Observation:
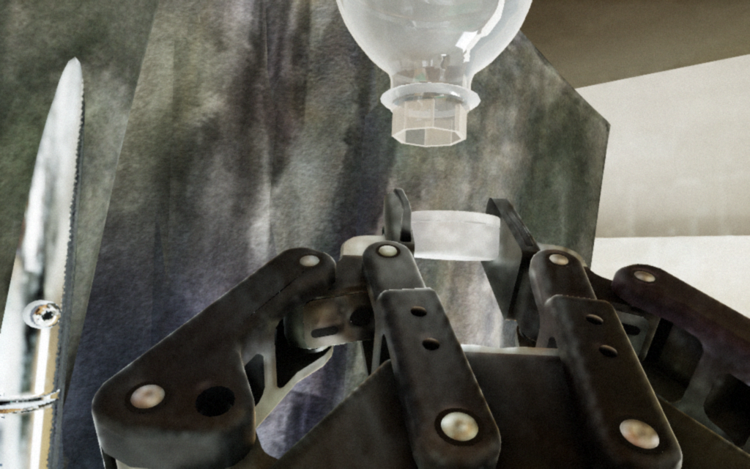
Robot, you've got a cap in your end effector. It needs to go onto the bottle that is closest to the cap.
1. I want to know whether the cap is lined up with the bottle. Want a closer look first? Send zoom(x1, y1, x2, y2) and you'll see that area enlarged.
zoom(350, 70, 560, 280)
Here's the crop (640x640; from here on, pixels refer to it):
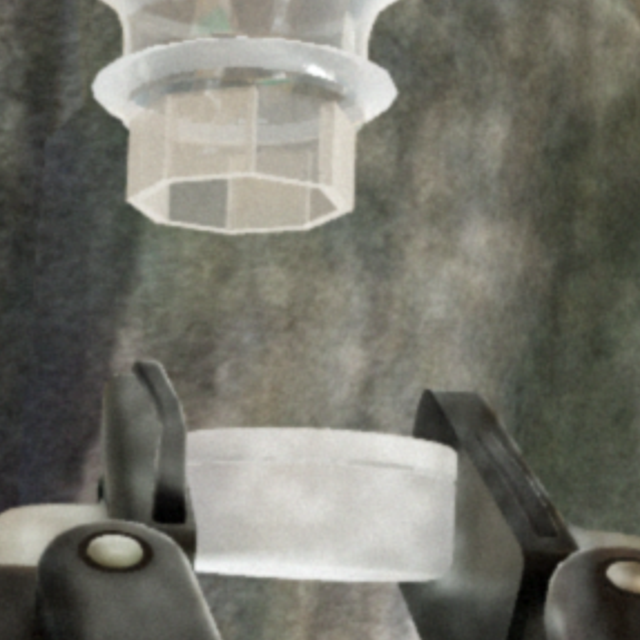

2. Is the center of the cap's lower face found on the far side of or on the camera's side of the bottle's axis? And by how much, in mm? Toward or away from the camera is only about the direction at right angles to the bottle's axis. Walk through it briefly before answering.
Leading end at (307, 448), bottle at (240, 205)
Gap along the axis ≈ 25.7 mm
Pushed straight on, it lands at (315, 190)
Its miss has a component of 15.9 px towards the camera
Scale that way ≈ 2.78 px/mm
Offset = 15.9 / 2.78 = 5.7 mm
Answer: camera's side, 5.7 mm

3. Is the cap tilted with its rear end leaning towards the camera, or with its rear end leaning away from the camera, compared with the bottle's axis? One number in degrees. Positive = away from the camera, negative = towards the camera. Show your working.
If it were straight, the cap would be seen about 83° from end-on
It's seen about 83° from end-on
Its rear end leans 83 - 83 = 0°
Answer: 0

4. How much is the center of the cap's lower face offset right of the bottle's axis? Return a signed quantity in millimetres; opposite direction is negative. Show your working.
Leading end at (307, 448), bottle at (240, 205)
Gap along the axis ≈ 25.7 mm
Pushed straight on, it lands at (315, 190)
Its miss has a component of 74.7 px right
Scale that way ≈ 9.93 px/mm
Offset = 74.7 / 9.93 = 7.5 mm
Answer: 7.5

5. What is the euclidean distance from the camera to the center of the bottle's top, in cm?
17.0 cm

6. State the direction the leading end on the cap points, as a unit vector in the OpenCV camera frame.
[0.06, -0.99, 0.09]

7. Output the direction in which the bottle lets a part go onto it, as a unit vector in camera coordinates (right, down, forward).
[0.04, -0.99, 0.09]

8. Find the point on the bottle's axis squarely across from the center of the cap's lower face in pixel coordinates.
(231, 453)

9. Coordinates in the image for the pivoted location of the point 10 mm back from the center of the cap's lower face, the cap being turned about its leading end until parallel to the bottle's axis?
(304, 550)
